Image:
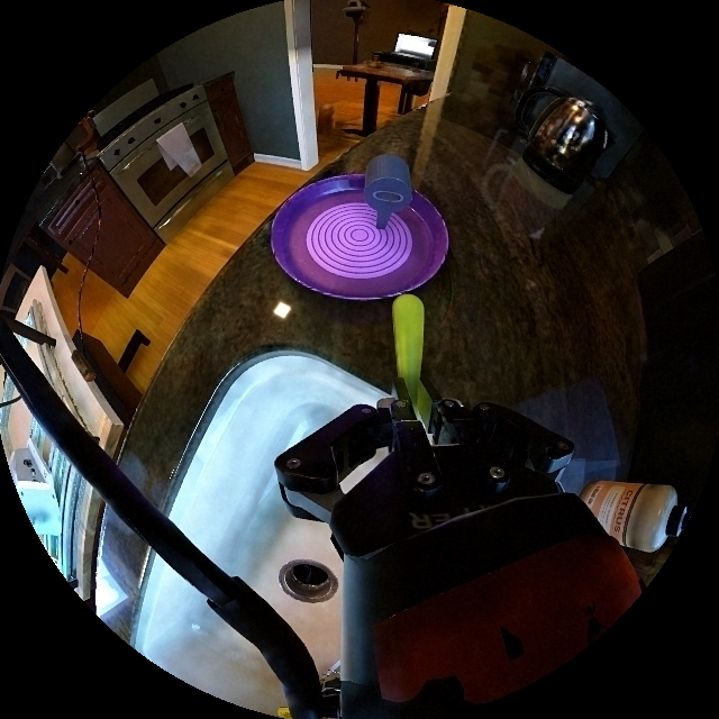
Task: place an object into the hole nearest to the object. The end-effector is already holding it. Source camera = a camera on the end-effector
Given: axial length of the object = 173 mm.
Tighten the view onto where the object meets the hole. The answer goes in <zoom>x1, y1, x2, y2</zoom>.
<zoom>250, 170, 530, 450</zoom>
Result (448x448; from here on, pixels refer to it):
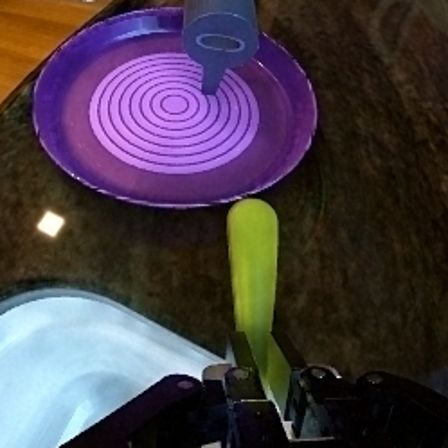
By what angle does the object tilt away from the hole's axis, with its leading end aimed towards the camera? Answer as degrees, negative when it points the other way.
14
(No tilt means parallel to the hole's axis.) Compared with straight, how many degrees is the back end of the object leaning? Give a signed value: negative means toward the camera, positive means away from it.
+14°
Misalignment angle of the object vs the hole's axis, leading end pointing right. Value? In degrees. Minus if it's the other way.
-1
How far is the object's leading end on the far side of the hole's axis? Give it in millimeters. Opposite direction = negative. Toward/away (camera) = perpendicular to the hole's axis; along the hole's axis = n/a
-0.1
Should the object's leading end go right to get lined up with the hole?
no
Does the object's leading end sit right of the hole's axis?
yes
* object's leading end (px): (251, 198)
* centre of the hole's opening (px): (220, 42)
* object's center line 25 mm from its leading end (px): (253, 253)
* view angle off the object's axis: 74 deg
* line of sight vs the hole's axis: 38 deg
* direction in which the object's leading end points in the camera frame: [0.01, -1.00, 0.03]
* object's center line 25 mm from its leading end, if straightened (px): (253, 249)
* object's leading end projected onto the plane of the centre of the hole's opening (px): (243, 42)
